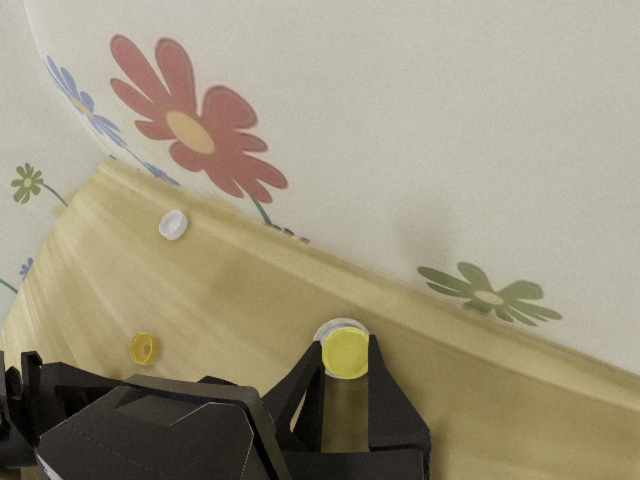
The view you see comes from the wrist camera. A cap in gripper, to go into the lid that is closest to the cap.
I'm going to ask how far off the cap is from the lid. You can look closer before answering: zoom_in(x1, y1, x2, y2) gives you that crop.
zoom_in(270, 280, 410, 420)
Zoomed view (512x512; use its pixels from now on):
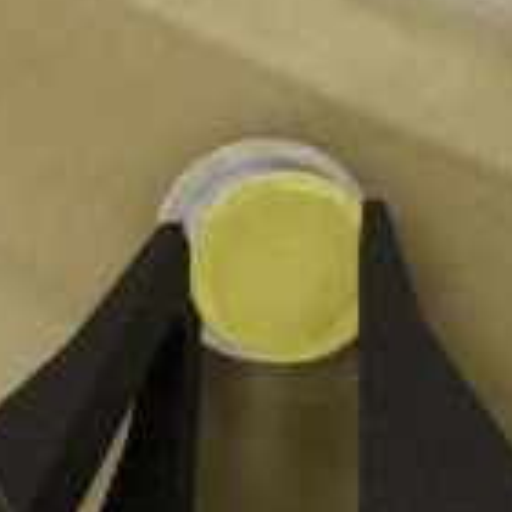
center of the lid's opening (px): (262, 247)
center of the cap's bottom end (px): (294, 275)
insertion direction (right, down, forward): [0.20, 0.49, 0.85]
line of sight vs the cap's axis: 16 degrees
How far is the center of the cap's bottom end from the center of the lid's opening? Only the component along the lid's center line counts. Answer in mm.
Hard to tell when looking along the axis: roughly 0 to 18 mm. A look from the side would settle it.
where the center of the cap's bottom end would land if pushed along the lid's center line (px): (299, 281)
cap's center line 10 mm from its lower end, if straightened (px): (287, 268)
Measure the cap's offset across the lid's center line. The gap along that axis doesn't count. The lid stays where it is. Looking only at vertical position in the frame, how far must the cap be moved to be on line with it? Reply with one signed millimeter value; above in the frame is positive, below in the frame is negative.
+6 mm
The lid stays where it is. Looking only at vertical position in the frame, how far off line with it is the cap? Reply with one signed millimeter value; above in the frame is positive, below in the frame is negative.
-6 mm
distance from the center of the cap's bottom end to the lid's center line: 9 mm
